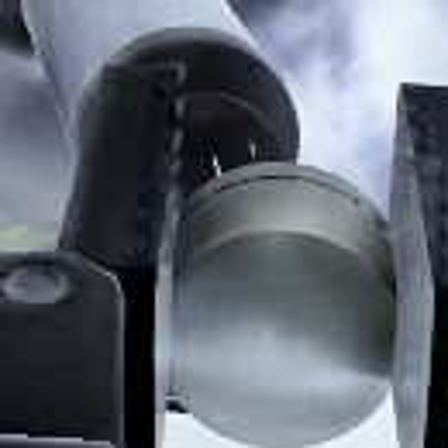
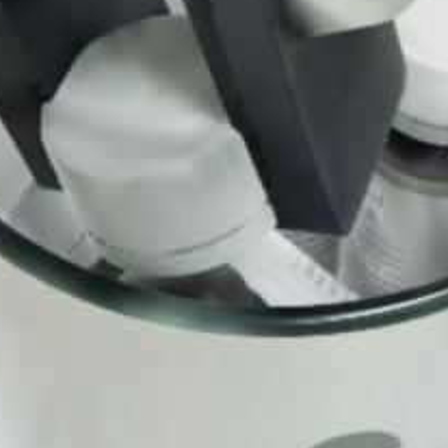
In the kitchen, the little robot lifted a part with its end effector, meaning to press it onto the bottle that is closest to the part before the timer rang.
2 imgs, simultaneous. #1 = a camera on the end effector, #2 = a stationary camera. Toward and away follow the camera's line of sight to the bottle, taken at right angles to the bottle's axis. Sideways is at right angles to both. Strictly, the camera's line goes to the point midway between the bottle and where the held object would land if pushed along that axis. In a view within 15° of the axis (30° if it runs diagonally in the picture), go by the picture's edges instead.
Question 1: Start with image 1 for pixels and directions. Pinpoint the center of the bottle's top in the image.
[209, 182]

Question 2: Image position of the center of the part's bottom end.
[278, 269]

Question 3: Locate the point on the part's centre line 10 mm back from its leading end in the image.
[279, 323]

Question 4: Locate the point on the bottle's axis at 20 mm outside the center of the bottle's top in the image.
[255, 268]

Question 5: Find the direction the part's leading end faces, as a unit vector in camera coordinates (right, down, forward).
[0.10, -0.35, 0.93]

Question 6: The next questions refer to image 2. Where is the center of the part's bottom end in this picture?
[189, 189]

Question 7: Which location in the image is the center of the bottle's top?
[179, 311]

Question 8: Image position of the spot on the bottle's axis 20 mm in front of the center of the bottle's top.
[171, 195]

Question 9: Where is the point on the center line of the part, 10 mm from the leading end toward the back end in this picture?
[160, 117]

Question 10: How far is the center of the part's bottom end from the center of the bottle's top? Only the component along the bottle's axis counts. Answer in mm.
21.3 mm

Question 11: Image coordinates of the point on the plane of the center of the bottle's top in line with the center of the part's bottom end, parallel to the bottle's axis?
[196, 312]

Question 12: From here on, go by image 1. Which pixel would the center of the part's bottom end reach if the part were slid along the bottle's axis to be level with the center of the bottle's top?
[226, 177]

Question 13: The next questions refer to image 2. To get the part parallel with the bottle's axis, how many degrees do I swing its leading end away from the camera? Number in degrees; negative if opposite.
5

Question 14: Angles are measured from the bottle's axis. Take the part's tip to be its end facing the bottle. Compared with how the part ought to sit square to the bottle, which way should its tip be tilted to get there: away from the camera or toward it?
Away from the camera

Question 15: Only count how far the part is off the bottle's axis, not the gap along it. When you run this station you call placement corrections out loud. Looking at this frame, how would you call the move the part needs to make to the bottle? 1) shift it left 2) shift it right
1

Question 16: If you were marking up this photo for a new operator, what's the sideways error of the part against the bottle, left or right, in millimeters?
Right, 1.8 mm

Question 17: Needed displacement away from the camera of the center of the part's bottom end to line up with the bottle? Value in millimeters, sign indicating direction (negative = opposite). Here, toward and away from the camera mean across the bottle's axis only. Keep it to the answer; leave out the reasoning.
0.4

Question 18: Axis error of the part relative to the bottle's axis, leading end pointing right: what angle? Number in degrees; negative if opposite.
13

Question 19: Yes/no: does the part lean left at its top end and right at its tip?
yes
